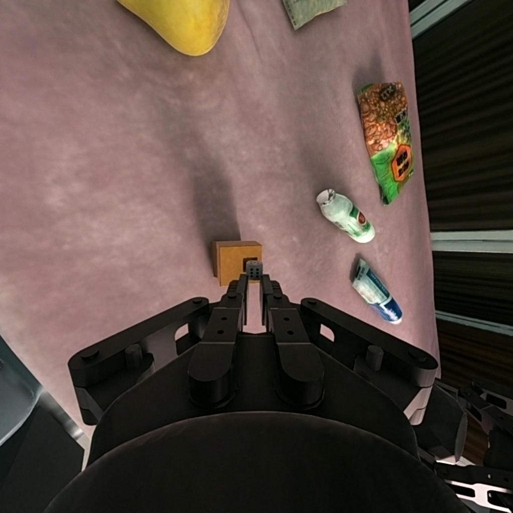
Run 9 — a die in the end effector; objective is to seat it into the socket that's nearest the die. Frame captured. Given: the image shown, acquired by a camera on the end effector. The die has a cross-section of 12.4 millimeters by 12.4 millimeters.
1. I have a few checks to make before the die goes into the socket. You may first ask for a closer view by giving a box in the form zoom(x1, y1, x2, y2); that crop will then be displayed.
zoom(200, 210, 300, 310)
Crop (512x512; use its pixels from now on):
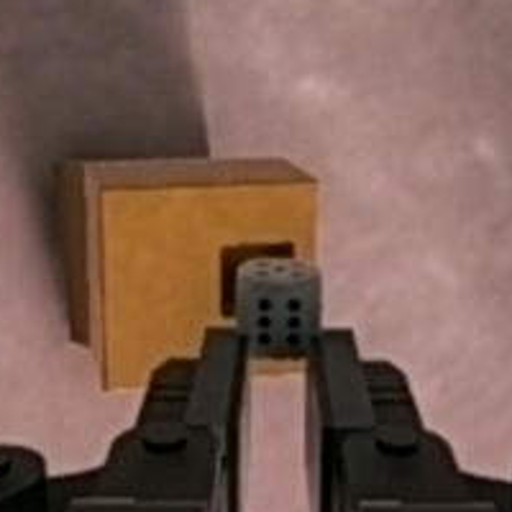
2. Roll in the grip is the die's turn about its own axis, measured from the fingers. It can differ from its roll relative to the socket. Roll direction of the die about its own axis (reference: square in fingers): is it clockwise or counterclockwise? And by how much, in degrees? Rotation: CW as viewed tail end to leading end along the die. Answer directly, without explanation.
0 degrees
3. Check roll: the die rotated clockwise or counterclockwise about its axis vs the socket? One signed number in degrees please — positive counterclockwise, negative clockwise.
0
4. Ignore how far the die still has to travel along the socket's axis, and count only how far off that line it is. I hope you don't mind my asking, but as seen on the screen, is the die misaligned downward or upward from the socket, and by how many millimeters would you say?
Upward, 5.0 mm
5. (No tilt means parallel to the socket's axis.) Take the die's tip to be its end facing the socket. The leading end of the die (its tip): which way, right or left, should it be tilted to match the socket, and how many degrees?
Left, 16°
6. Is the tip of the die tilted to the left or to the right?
The tip is tilted to the right.
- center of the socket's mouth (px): (257, 280)
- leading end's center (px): (279, 296)
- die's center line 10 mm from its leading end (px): (279, 316)
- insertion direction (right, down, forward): [-0.28, -0.24, 0.93]
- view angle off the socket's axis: 22 degrees
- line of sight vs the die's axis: 18 degrees
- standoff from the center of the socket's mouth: 24.9 mm
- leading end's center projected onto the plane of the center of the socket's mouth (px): (241, 254)
